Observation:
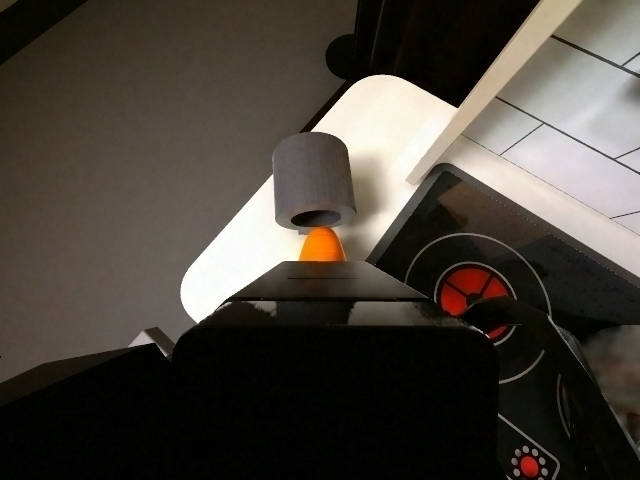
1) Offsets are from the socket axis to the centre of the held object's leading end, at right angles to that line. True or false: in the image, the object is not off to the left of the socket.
True
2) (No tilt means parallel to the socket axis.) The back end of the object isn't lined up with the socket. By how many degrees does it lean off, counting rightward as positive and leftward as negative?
-6.1°
